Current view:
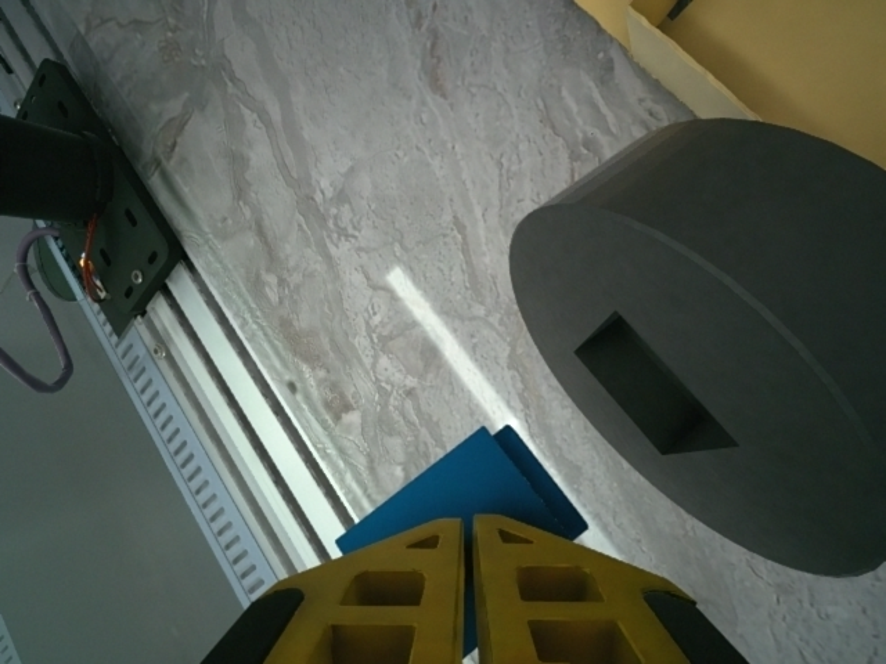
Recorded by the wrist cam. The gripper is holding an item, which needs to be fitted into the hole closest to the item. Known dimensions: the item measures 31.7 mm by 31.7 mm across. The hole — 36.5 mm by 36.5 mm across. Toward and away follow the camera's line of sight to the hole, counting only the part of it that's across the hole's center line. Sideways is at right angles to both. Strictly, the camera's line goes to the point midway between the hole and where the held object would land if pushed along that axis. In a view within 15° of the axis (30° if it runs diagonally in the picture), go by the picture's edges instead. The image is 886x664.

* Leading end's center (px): (542, 471)
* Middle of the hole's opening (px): (641, 390)
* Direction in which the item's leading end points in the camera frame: [0.80, -0.60, 0.08]
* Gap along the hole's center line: 32.2 mm
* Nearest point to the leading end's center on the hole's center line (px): (541, 472)
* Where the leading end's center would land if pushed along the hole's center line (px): (643, 389)
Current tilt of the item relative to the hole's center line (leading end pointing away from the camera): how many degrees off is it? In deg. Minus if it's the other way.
-6
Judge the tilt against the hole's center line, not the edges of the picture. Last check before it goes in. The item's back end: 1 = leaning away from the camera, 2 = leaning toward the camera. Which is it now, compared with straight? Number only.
1
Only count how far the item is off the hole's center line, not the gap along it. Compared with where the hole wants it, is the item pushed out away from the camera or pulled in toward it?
Pulled in
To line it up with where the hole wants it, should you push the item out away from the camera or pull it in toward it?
Push out
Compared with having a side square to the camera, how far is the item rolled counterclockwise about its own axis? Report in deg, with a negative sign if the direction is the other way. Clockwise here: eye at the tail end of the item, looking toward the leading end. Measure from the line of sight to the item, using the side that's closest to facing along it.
-5
